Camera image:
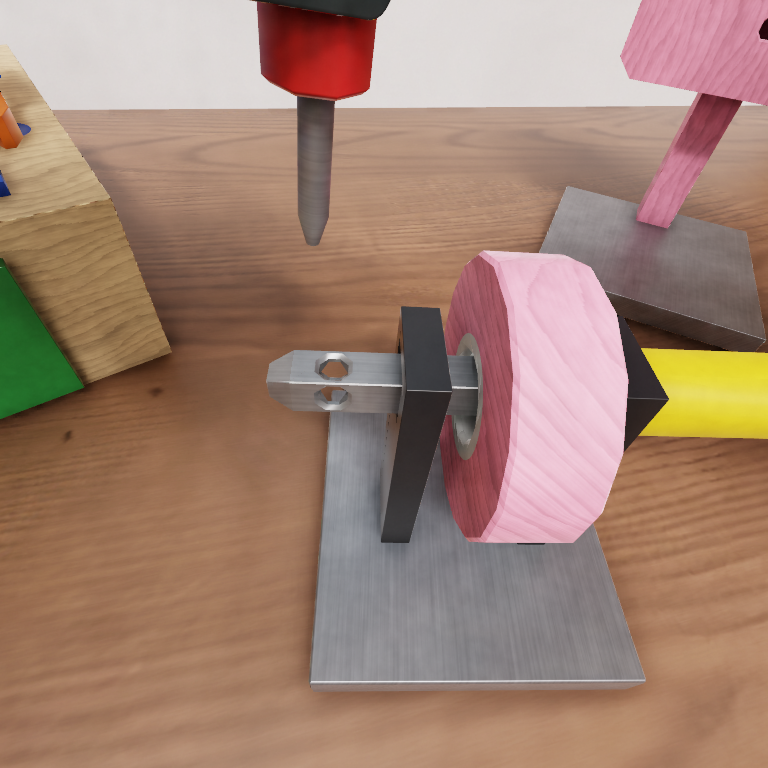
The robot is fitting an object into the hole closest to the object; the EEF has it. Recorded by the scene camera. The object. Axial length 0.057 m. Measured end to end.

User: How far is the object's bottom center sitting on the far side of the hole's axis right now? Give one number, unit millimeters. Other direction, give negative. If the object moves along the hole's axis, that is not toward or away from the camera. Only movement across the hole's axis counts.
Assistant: 3
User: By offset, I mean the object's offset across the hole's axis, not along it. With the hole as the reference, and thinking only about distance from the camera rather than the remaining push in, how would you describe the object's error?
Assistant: Further from the camera than the target
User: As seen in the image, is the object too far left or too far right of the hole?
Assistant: Too far left
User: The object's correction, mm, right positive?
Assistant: 4 mm
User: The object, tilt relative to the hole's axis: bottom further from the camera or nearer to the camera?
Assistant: Further
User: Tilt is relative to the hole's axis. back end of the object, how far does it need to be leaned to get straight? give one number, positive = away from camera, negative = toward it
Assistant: +2°
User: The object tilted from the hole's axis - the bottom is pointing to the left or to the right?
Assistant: Left
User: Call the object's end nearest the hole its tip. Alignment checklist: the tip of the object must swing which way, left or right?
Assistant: right
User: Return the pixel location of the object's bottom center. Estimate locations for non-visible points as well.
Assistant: (312, 243)
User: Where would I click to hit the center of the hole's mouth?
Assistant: (333, 366)
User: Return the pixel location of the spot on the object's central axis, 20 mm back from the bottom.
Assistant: (315, 132)
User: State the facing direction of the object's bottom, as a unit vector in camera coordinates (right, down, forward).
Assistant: [-0.14, 0.63, 0.76]
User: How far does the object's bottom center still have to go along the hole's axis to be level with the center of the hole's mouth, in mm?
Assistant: 32 mm
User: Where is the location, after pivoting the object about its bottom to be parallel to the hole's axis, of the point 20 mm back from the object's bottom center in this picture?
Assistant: (306, 130)
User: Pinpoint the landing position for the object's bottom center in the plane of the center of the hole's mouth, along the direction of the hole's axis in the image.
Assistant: (318, 359)
